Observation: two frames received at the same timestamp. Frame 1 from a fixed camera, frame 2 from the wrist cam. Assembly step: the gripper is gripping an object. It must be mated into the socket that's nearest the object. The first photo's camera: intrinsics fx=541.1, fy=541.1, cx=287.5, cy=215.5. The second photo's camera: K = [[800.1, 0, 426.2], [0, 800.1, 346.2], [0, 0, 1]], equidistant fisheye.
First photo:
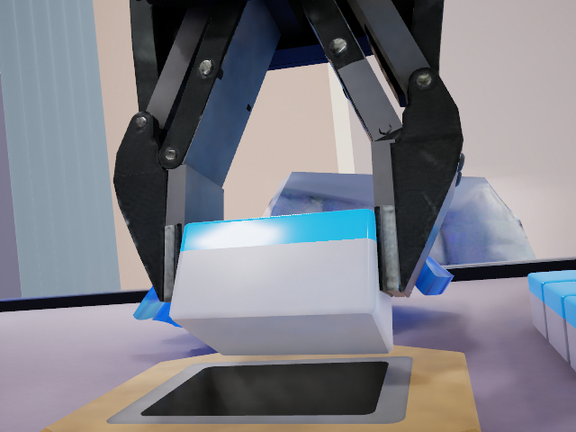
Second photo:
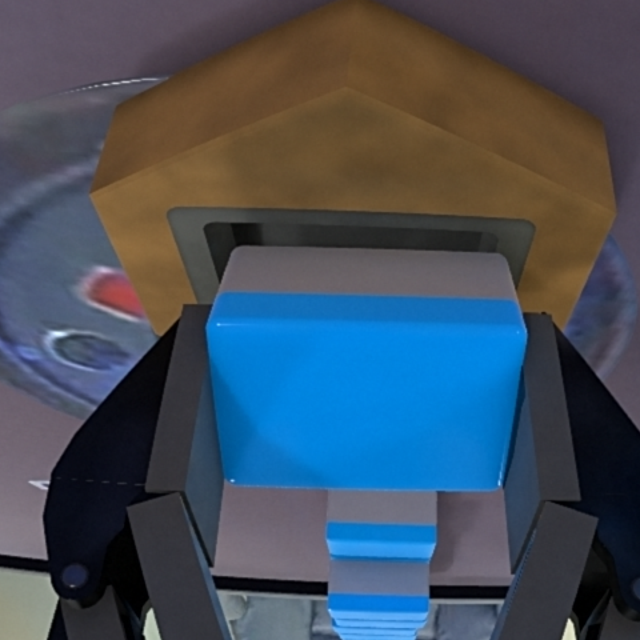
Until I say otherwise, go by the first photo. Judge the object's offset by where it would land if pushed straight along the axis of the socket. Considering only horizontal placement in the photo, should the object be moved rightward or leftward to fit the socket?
It should be moved leftward.
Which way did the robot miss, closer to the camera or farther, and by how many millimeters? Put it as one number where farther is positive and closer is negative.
+1.1 mm
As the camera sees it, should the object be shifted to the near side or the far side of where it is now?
the near side
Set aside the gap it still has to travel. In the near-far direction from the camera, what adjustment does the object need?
Move it nearer the camera.
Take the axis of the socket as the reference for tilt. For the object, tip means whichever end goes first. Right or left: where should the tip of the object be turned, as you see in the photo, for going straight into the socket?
right
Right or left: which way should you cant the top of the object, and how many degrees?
Left, 10 degrees
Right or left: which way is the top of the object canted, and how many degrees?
Right, 10 degrees
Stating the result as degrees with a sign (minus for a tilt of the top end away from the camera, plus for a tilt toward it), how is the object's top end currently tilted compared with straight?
-28°
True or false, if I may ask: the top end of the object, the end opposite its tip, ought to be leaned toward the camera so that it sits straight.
True
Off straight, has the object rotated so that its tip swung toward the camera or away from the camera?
Toward the camera
